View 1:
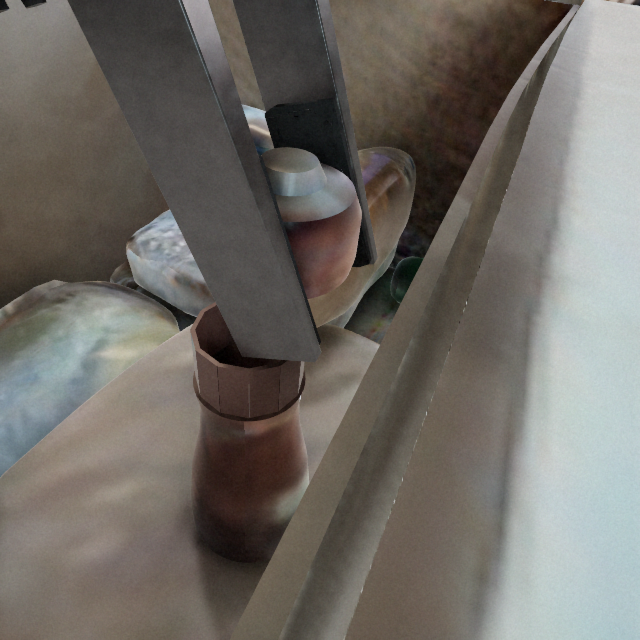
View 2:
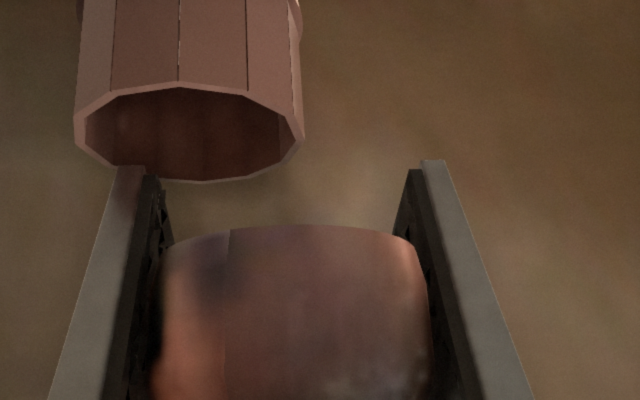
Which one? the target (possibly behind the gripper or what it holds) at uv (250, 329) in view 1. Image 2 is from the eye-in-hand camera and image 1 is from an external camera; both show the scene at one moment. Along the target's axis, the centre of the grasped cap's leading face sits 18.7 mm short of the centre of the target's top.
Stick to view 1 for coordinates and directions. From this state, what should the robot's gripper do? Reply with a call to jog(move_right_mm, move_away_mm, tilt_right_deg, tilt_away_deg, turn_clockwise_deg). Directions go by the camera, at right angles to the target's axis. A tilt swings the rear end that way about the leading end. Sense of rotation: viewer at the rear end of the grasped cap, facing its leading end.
jog(-10.1, -10.6, 1, 1, 0)
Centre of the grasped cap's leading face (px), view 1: [285, 258]
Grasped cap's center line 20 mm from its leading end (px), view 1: [288, 197]
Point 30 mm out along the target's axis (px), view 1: [249, 244]
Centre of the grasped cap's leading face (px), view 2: [289, 262]
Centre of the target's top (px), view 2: [193, 142]
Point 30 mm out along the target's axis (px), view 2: [191, 340]
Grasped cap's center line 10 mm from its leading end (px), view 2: [290, 329]
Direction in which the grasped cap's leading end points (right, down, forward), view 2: [-0.04, -0.94, 0.34]
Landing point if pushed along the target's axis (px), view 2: [283, 151]
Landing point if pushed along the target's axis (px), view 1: [283, 307]
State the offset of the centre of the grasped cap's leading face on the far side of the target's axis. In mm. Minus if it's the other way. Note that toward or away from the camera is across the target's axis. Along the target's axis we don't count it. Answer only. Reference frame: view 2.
3.5
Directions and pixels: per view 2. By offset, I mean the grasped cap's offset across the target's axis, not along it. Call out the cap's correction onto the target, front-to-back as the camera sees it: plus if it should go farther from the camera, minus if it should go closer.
-3.5 mm
